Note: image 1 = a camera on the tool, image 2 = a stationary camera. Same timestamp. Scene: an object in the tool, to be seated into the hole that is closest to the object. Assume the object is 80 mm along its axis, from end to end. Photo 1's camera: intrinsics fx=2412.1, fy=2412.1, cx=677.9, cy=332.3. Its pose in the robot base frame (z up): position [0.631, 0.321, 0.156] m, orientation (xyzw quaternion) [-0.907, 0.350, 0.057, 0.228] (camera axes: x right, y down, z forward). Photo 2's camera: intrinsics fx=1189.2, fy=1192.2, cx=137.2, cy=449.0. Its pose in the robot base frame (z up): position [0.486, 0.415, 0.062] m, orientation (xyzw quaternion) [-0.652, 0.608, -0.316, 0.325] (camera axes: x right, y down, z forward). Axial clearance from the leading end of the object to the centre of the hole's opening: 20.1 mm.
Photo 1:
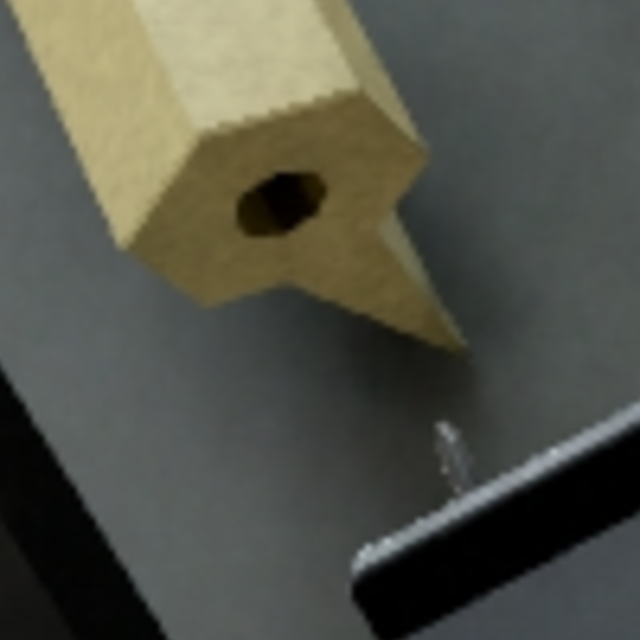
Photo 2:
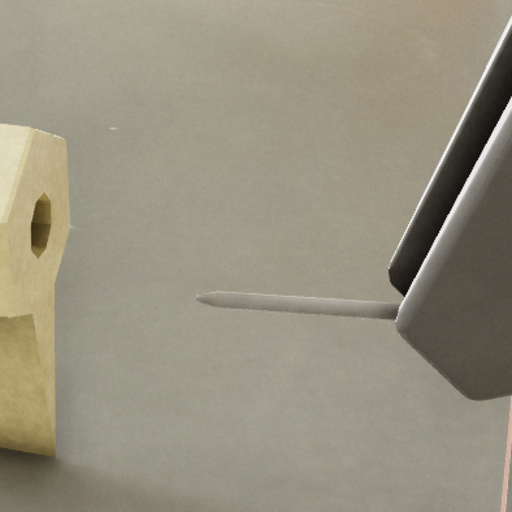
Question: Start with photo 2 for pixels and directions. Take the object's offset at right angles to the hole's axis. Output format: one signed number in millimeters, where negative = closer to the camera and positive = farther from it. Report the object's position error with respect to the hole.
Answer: 5.9
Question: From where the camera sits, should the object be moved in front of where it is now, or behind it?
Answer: in front
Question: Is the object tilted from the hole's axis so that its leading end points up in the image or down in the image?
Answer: down
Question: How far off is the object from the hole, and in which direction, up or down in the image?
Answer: 6.3 mm down
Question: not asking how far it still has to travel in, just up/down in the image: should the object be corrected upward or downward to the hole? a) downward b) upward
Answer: b
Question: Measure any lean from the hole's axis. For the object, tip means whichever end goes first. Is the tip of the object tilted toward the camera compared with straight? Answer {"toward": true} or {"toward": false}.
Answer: {"toward": false}
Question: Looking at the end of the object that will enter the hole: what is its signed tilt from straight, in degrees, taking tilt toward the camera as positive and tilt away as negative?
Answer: -4°
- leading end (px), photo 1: [440, 422]
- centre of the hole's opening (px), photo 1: [280, 204]
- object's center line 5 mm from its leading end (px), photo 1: [461, 471]
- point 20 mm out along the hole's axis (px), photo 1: [376, 399]
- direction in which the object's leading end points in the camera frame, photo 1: [-0.40, -0.74, 0.54]
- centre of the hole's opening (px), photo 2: [41, 225]
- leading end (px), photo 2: [196, 298]
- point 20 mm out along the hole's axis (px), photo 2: [194, 246]
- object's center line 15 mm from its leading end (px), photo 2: [311, 305]
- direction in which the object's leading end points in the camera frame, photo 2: [-0.96, -0.10, 0.28]
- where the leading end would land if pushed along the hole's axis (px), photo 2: [48, 276]
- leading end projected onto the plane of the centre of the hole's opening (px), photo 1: [344, 232]
